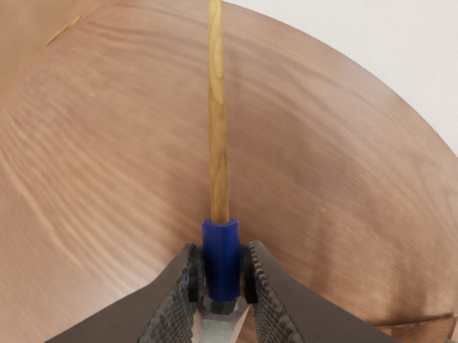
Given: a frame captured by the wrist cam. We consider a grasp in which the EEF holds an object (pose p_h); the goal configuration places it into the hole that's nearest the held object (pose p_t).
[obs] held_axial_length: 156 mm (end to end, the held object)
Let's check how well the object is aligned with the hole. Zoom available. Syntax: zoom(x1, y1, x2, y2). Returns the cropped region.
zoom(170, 203, 310, 343)
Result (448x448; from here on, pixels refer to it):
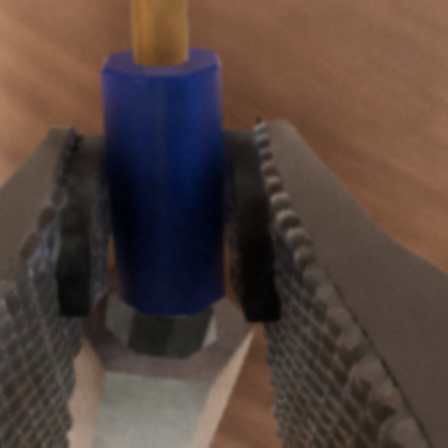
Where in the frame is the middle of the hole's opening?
[161, 318]
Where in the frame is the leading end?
[171, 289]
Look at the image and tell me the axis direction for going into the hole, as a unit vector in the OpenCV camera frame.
[-0.18, 0.97, 0.17]
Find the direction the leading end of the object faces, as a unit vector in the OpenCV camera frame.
[0.03, 1.00, 0.03]
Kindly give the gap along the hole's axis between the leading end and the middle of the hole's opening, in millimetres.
6.3 mm
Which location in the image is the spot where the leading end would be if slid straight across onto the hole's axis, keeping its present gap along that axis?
[168, 289]
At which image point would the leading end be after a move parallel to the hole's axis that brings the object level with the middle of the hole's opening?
[164, 317]
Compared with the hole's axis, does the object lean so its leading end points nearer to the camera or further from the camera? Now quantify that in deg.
nearer, 6.3 deg
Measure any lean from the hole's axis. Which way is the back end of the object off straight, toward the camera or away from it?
Away from the camera, by 6.3°.
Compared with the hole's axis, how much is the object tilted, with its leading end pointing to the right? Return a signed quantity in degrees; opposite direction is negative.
+13.2
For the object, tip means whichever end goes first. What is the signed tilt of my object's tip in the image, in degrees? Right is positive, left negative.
13.2°
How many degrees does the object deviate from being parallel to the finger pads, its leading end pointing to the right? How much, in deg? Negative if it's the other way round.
+1.2
